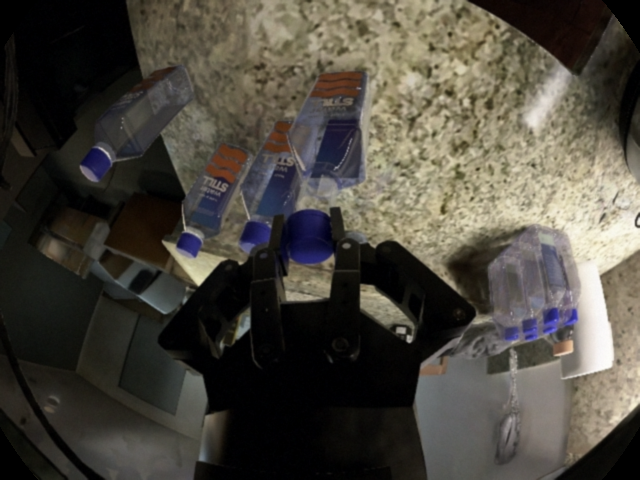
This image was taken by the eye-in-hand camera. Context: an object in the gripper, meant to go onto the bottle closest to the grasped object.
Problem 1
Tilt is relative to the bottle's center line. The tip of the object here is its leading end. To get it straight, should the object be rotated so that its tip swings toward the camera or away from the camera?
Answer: Toward the camera
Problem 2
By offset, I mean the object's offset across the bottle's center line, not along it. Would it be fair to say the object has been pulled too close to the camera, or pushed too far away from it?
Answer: pushed
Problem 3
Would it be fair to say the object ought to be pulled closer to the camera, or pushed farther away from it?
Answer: pulled
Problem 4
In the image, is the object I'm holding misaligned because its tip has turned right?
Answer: No
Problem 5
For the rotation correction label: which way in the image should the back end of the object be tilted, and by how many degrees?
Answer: Left, 13°
